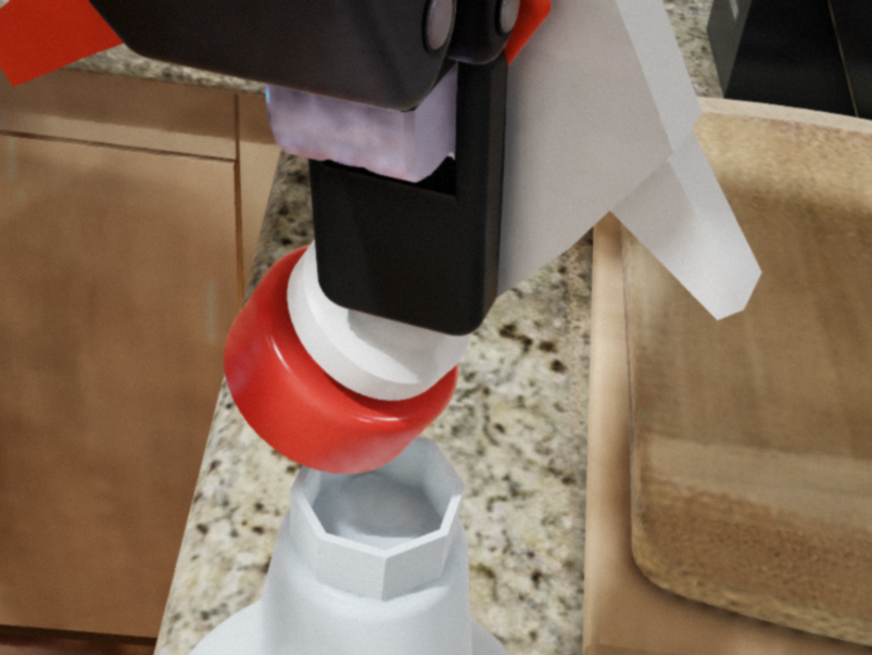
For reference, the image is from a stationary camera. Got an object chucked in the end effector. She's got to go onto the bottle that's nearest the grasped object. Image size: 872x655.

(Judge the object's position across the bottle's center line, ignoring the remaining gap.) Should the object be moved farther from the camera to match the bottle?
No
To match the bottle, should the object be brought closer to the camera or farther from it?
Closer
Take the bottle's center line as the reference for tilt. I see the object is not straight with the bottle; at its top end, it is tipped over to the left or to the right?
It is tipped to the right.
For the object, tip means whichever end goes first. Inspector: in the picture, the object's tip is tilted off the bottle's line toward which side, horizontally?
Left
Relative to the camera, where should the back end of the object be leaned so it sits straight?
Away from the camera
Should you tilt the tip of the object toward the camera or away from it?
toward
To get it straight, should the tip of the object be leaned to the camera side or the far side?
Lean it 11° to the camera side.
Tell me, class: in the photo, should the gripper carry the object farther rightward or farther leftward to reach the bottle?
It should carry it farther rightward.
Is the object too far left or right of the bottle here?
left
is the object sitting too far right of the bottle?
no
